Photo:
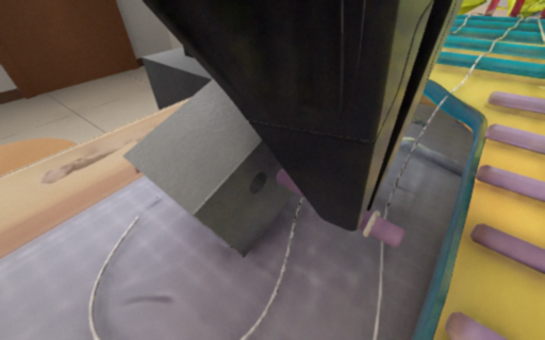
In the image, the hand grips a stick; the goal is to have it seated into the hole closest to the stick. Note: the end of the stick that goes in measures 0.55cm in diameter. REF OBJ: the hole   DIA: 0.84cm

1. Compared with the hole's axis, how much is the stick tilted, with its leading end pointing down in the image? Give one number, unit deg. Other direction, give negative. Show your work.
Leading end at (280, 174)
30 mm back along its center line: (364, 220)
If it were straight, that would be at (364, 221)
The difference has a component of 1.1 px up in the image
At about 3.57 px/mm, that's 1.1 / 3.57 = 0.3 mm
Its rear end leans asin(0.3 / 30) = 1° that way, so its leading end points down in the image
Answer: 1
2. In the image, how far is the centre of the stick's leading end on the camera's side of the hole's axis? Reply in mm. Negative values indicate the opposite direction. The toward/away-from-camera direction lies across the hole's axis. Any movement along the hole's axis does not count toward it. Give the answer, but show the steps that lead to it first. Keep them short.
Leading end at (280, 174), hole at (258, 183)
Gap along the axis ≈ 4.1 mm
Pushed straight in, it lands at (270, 169)
Its miss has a component of 4.1 px away from the camera
Scale that way ≈ 1.44 px/mm
Offset = 4.1 / 1.44 = 2.8 mm
Answer: -2.8
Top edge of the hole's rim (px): (264, 172)
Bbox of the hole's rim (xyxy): [249, 171, 266, 194]
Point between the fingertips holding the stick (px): (344, 211)
